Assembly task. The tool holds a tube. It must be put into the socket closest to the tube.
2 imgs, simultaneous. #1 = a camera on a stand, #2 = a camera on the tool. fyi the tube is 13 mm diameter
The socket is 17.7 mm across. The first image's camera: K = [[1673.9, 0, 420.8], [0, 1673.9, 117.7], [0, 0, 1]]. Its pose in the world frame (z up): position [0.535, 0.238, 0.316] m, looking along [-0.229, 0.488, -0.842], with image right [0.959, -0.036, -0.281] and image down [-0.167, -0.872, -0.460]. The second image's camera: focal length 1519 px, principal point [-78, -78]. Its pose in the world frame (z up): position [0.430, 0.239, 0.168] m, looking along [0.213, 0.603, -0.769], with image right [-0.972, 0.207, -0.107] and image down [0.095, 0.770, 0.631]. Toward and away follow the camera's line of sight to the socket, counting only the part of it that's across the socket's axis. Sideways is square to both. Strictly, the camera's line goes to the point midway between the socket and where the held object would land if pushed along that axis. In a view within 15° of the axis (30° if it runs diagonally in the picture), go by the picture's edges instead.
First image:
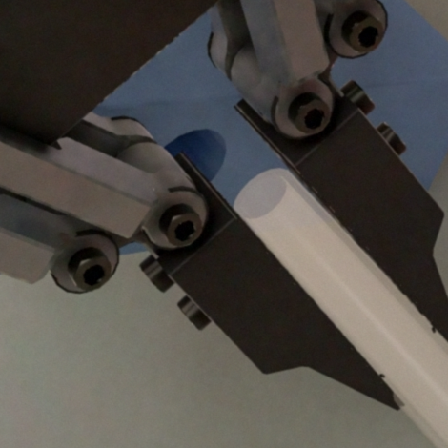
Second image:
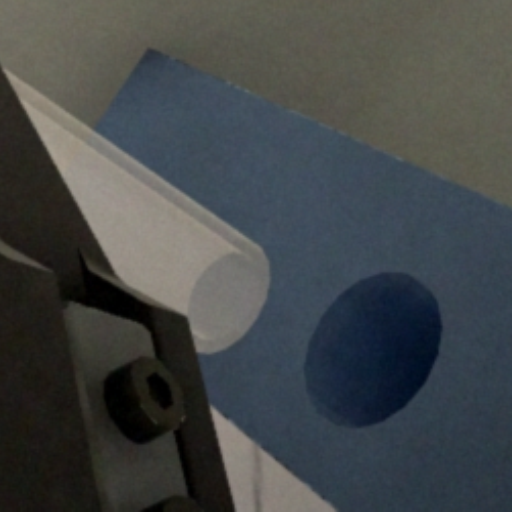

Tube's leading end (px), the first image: [263, 197]
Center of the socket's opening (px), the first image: [185, 167]
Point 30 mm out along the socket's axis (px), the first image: [277, 274]
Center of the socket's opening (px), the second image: [370, 347]
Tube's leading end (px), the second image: [222, 295]
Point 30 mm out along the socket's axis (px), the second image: [174, 206]
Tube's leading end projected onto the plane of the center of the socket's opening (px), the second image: [315, 361]
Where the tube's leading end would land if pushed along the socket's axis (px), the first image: [218, 145]
